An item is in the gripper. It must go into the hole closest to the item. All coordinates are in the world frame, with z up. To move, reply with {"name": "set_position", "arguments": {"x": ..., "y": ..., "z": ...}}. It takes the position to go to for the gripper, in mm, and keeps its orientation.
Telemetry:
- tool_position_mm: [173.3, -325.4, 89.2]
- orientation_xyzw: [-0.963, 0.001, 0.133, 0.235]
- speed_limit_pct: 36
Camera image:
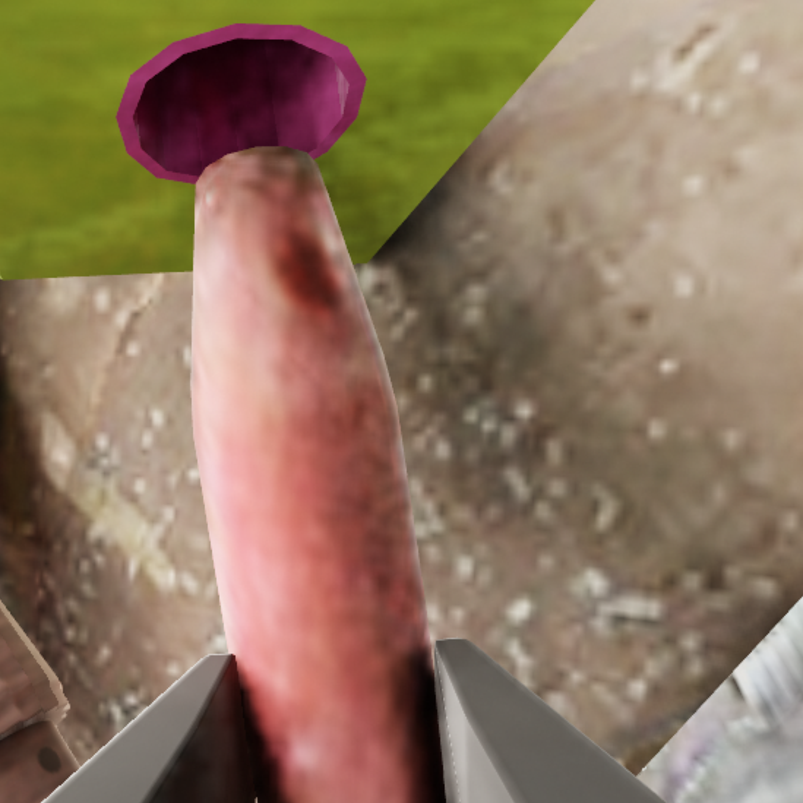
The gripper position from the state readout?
[173.3, -325.4, 89.2]
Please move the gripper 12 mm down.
{"name": "set_position", "arguments": {"x": 173.3, "y": -325.4, "z": 77.2}}
